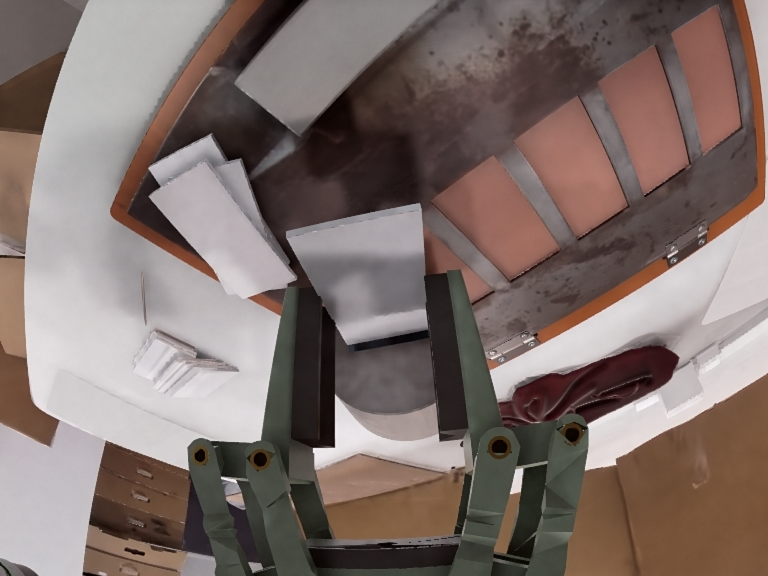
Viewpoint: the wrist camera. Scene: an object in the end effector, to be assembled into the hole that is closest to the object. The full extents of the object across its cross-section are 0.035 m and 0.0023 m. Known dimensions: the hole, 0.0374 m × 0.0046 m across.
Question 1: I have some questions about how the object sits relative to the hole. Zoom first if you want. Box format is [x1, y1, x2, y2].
[230, 80, 530, 380]
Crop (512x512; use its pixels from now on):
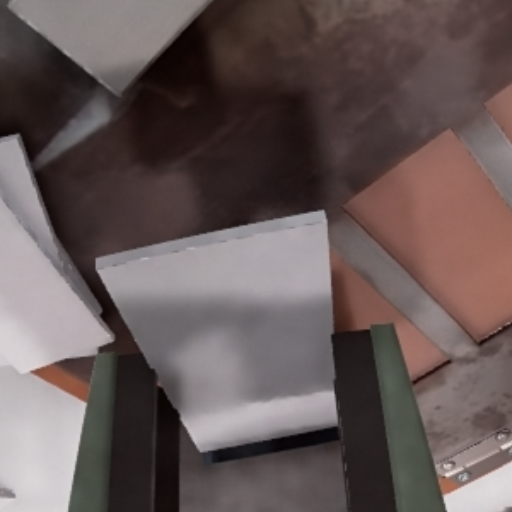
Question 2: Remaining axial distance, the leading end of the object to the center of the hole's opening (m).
0.0050 m
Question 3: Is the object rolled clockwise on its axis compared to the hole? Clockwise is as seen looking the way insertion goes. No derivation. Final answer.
No
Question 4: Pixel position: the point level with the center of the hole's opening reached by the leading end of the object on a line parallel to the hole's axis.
(272, 446)
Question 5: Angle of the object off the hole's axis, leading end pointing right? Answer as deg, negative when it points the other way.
-2.3
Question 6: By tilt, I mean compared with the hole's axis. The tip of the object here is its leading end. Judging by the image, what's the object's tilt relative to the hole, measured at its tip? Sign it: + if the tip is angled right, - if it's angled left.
-2.3°
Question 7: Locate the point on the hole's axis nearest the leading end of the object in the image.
(278, 432)
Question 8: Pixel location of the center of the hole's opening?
(282, 443)
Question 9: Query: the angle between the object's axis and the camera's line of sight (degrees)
23.5 degrees
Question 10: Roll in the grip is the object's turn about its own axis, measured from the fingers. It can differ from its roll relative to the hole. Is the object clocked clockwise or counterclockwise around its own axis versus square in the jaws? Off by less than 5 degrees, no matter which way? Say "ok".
Counterclockwise
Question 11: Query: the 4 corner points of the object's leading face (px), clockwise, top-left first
(199, 444), (336, 417), (338, 426), (200, 452)
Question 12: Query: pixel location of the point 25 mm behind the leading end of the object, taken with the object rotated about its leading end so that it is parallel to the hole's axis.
(242, 372)
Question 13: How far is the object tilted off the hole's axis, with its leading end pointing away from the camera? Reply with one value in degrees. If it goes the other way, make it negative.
13.2
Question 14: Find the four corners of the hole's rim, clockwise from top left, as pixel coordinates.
(211, 448), (353, 421), (356, 436), (212, 463)
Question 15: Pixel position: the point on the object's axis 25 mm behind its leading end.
(254, 390)
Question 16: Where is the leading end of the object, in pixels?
(268, 435)
